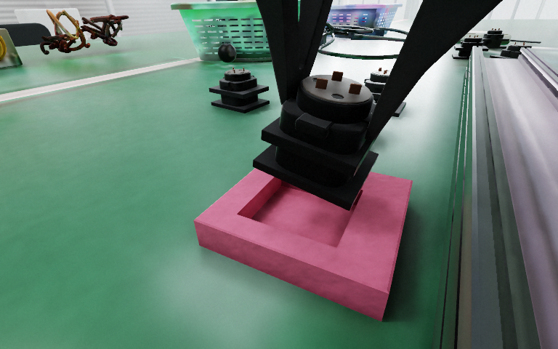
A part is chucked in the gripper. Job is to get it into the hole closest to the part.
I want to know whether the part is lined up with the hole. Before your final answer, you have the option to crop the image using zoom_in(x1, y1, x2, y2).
zoom_in(190, 0, 500, 310)
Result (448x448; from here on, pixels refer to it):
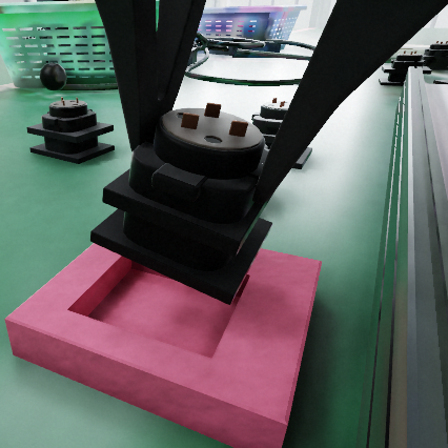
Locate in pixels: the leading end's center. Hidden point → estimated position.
[184, 236]
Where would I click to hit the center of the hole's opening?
[163, 291]
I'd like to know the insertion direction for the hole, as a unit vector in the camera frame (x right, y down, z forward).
[0.02, 0.86, 0.51]
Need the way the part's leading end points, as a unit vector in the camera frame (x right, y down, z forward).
[-0.11, 0.77, 0.63]
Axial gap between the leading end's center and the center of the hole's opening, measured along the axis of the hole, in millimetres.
17.4 mm
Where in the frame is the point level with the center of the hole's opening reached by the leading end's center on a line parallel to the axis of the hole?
[182, 282]
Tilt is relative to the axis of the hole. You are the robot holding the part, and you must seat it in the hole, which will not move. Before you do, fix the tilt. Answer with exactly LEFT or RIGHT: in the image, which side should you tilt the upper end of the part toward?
LEFT
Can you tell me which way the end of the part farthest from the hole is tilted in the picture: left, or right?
Right
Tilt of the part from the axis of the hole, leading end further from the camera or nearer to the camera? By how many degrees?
Further, 7.5°
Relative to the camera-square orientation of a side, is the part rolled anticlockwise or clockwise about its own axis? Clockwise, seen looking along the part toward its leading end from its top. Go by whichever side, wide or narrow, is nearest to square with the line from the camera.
Clockwise
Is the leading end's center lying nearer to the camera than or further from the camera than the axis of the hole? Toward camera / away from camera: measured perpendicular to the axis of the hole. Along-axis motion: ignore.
Further
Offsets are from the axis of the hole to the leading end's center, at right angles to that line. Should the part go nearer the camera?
Yes
